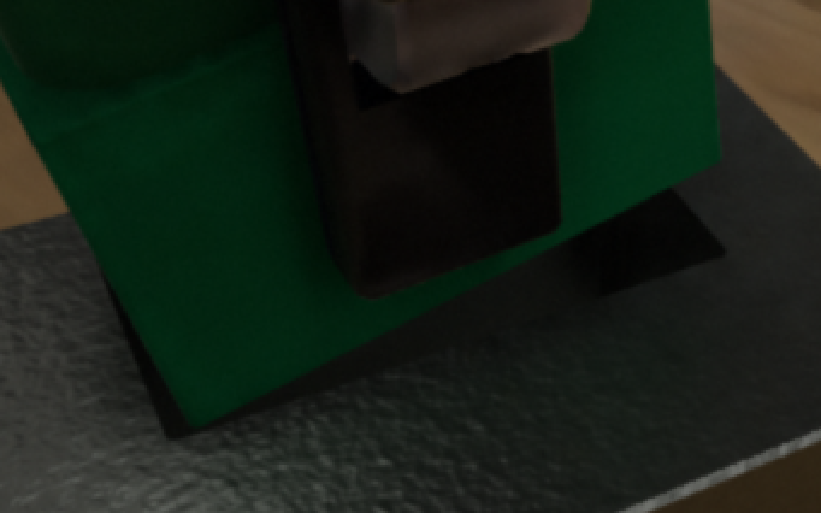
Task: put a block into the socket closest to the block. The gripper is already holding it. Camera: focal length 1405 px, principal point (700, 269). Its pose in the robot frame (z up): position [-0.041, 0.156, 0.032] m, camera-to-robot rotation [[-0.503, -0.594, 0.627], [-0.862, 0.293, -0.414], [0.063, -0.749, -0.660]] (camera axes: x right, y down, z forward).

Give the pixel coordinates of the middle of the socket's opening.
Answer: (416, 251)

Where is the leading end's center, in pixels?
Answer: (414, 204)

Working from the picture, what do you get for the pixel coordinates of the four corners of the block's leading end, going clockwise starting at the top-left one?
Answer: (97, 249), (585, 27), (725, 160), (193, 432)

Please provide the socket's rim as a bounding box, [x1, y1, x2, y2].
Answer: [91, 108, 730, 443]

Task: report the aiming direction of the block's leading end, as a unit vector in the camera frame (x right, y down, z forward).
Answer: [0.07, 0.68, 0.73]

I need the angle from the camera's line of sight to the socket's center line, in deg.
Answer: 50

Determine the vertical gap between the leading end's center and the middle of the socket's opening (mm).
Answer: 6.8

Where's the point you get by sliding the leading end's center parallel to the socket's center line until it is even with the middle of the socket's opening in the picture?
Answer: (418, 250)

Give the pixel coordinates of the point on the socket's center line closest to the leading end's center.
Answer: (412, 205)

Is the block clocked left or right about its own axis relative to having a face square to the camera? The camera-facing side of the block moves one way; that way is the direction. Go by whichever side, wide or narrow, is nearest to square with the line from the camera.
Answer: Right

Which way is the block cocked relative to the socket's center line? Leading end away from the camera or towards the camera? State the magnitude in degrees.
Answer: 4° away

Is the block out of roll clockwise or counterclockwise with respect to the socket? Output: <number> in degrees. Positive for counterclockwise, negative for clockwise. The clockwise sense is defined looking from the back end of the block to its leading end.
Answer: 4

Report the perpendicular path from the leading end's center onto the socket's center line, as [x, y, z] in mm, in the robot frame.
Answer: [-0.1, 0.2, 0.0]

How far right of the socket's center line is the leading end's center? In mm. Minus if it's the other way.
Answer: 0.2

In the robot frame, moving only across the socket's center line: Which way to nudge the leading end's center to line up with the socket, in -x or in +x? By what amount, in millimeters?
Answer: 0.1 mm -x

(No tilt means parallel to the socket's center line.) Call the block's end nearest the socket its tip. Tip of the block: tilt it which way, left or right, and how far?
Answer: 9° to the left

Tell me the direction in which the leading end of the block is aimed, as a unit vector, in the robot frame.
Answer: [0.02, -0.16, -0.99]

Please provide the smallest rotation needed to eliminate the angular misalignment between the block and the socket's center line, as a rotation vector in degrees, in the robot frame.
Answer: [9, 1, 0]
